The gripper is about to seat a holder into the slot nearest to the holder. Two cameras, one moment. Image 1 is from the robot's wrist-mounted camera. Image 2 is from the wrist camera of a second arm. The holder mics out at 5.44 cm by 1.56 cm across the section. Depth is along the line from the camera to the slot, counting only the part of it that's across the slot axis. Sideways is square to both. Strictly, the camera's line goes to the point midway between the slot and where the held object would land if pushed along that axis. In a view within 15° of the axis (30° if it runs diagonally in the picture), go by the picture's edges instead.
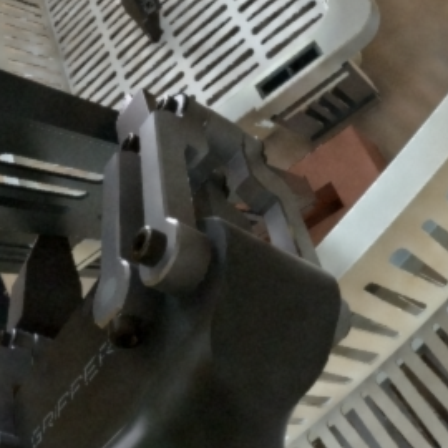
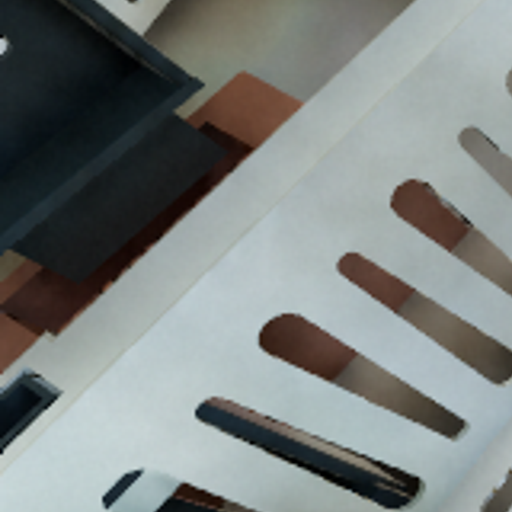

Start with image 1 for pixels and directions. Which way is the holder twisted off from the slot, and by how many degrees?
Clockwise, 2°
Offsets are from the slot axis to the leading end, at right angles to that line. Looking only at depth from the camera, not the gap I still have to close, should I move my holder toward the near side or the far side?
Toward the near side.
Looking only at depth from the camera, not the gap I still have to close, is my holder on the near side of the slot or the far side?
It's on the far side.
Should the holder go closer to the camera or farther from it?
Closer
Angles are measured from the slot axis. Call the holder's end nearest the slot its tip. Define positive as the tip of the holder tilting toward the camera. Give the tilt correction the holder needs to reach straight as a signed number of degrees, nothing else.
2
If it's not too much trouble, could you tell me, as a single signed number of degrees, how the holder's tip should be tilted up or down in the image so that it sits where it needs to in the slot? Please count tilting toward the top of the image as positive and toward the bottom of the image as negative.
-2°
